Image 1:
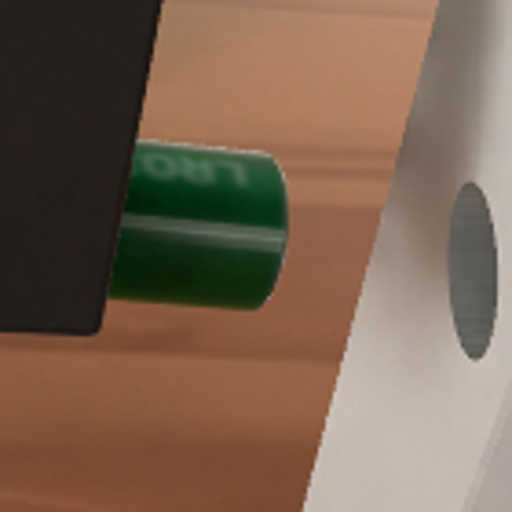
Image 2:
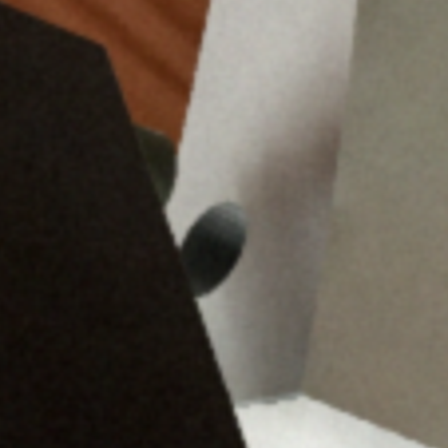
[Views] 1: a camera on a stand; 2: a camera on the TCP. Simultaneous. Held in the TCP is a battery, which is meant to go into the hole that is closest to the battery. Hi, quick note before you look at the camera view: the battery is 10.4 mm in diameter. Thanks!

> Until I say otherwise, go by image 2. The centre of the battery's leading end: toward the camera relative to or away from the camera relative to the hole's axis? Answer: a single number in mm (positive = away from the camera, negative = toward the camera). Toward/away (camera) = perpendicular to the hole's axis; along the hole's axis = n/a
-3
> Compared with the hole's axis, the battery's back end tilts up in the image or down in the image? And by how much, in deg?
9 degrees down
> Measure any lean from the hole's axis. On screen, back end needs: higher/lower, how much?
Higher, 9°
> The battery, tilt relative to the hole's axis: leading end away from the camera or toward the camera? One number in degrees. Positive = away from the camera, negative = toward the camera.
5
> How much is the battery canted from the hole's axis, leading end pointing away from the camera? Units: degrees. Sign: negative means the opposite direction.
5
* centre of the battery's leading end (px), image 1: (264, 232)
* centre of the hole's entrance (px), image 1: (471, 270)
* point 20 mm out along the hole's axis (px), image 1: (164, 280)
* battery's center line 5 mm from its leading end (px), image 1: (191, 225)
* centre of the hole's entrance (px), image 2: (209, 249)
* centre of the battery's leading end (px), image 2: (147, 182)
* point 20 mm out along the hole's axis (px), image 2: (63, 172)
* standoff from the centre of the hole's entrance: 13 mm
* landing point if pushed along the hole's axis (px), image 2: (239, 231)
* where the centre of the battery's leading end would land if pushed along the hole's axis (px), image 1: (455, 227)
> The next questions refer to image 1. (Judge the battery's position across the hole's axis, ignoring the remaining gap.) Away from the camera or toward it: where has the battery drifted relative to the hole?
Away from it
